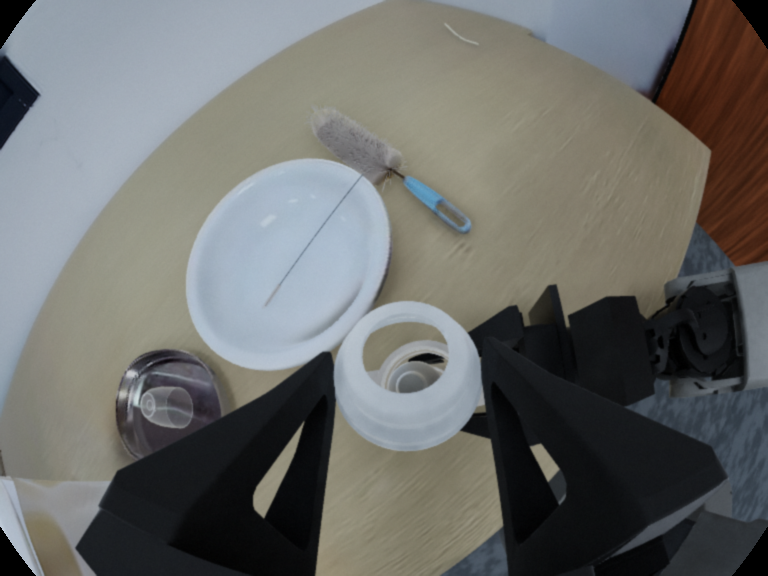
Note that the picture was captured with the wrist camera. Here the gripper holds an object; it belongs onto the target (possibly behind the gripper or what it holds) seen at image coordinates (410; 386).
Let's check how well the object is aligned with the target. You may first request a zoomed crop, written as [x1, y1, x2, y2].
[280, 300, 520, 540]
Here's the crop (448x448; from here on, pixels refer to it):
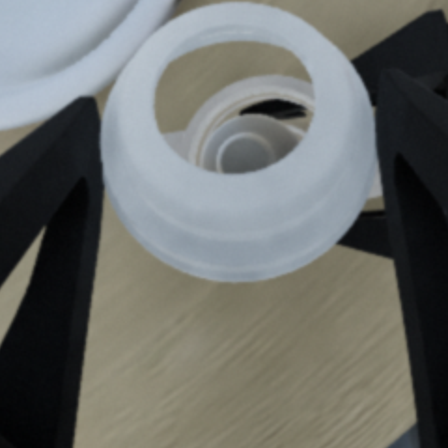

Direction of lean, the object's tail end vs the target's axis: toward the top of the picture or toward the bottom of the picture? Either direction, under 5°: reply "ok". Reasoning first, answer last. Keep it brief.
Leading end at (238, 146)
20 mm back along its center line: (235, 104)
If it were straight, that would be at (226, 138)
The difference has a component of 34.4 px toward the top of the picture
At about 6.33 px/mm, that's 34.4 / 6.33 = 5.4 mm
Its tail end leans asin(5.4 / 20) = 16° that way, so its leading end points toward the bottom of the picture
Final answer: Up

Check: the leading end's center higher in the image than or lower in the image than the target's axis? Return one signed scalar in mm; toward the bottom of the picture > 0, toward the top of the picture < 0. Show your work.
Leading end at (238, 146), target at (244, 161)
Gap along the axis ≈ 8.2 mm
Pushed straight on, it lands at (242, 149)
Its miss has a component of 11.9 px toward the top of the picture
Scale that way ≈ 4.9 px/mm
Offset = 11.9 / 4.9 = 2.4 mm
Final answer: -2.4

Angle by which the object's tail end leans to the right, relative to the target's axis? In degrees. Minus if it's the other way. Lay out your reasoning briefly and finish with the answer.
Leading end at (238, 146)
20 mm back along its center line: (235, 104)
If it were straight, that would be at (226, 138)
The difference has a component of 8.5 px to the right
At about 6.39 px/mm, that's 8.5 / 6.39 = 1.3 mm
Its tail end leans asin(1.3 / 20) = 4° that way, so its leading end points to the left
Final answer: 4

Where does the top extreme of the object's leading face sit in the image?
(237, 29)

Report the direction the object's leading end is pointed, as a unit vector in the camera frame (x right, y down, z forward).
[0.10, 0.59, 0.80]
